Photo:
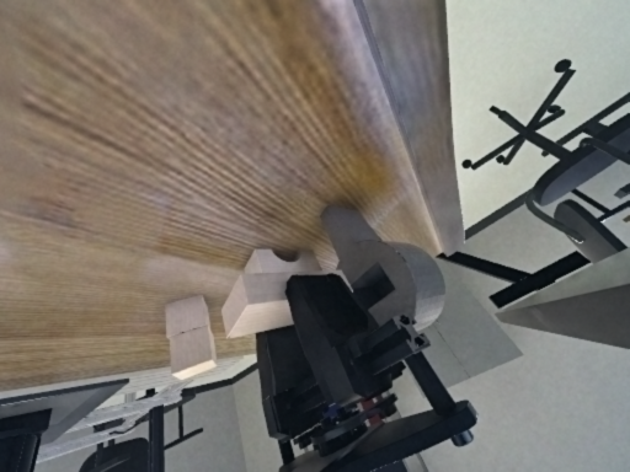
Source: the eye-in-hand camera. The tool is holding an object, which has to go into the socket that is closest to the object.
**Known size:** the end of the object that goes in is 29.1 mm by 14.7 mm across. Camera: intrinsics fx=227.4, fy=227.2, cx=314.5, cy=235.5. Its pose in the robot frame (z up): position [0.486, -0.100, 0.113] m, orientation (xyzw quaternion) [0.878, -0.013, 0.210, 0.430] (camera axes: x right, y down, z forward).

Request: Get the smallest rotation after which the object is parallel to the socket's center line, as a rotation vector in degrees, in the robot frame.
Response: [0, 0, 0]

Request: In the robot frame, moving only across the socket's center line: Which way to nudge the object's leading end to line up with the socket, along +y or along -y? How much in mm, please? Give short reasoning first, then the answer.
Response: Move down in the image ≈ -0.1 mm, along [-0.17, -0.39, 0.91]
Move farther from the camera ≈ -5.0 mm, along [-0.36, -0.83, -0.42]
y: -0.1 × -0.39 + -5.0 × -0.83 = 4.2 mm
Final answer: 4.2 mm +y

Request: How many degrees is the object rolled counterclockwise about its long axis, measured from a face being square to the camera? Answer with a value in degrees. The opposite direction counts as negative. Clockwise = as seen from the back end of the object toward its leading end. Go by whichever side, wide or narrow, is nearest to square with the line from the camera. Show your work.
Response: Across its leading end, its midline runs from (328,283) to (339,305)
Square to the camera, that would run from (331,281) to (335,306)
So it's rolled about 27° counterclockwise
Final answer: 27

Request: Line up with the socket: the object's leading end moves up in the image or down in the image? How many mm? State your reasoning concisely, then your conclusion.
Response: Leading end at (333,294), socket at (368,289)
Gap along the axis ≈ 26.4 mm
Pushed straight in, it lands at (362,290)
Its miss has a component of 0.1 px down in the image
Scale that way ≈ 1.57 px/mm
Offset = 0.1 / 1.57 = 0.1 mm
Final answer: 0.1 mm up

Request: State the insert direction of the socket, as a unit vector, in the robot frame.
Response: [0.92, -0.40, 0.00]

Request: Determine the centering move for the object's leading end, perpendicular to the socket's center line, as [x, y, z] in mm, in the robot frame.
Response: [1.8, 4.2, 2.1]

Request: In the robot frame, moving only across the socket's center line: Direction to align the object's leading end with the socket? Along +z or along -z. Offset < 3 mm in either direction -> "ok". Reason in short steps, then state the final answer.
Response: Move down in the image ≈ -0.1 mm, along [-0.17, -0.39, 0.91]
Move farther from the camera ≈ -5.0 mm, along [-0.36, -0.83, -0.42]
z: -0.1 × 0.91 + -5.0 × -0.42 = 2.0 mm
Final answer: ok

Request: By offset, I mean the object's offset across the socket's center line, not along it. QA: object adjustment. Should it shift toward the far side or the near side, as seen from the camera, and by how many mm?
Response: Near side, 5.0 mm

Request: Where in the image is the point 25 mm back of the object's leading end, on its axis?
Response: (299,298)

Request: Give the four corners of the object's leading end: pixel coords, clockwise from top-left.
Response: (341,269), (354,291), (326,317), (316,296)

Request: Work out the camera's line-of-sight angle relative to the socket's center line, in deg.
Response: 38

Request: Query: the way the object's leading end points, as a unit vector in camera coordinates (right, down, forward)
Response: [0.77, 0.06, 0.63]

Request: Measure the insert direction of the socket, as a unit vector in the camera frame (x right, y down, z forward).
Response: [0.77, 0.06, 0.63]
